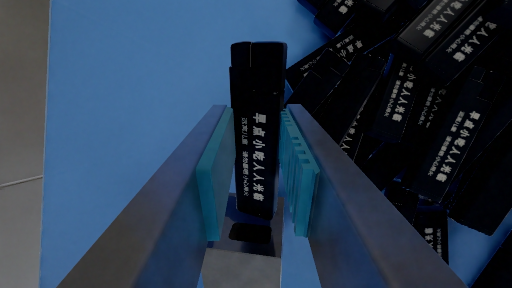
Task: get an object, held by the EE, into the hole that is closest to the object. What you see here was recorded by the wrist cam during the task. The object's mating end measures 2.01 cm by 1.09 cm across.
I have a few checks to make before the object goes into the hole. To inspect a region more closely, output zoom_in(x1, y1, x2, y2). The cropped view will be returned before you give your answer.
zoom_in(140, 50, 360, 270)
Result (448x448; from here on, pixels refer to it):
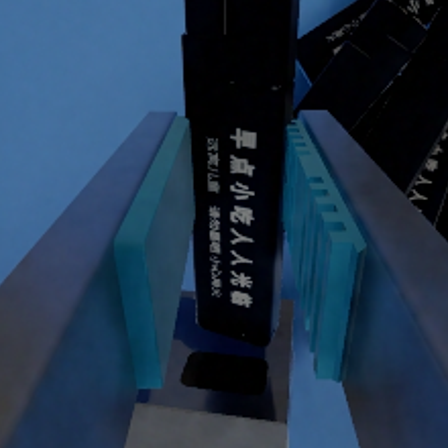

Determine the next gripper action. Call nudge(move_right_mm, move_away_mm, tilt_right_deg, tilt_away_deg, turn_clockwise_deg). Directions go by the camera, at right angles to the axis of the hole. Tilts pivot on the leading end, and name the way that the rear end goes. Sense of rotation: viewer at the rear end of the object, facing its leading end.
nudge(-3.5, -6.3, -1, 6, -13)

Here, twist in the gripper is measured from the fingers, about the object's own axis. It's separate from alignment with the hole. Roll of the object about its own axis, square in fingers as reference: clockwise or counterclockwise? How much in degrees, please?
clockwise, 23°

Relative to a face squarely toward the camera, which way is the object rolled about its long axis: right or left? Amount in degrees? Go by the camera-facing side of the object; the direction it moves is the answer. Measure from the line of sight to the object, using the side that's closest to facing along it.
left, 22°
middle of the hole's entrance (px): [224, 371]
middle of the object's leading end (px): [237, 324]
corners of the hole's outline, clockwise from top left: [190, 350], [269, 359], [264, 396], [177, 385]
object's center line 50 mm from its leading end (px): [238, 140]
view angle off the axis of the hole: 45°
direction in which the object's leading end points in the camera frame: [0.00, 0.90, 0.44]
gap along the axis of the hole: 9.3 mm
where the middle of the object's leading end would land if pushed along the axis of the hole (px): [238, 352]
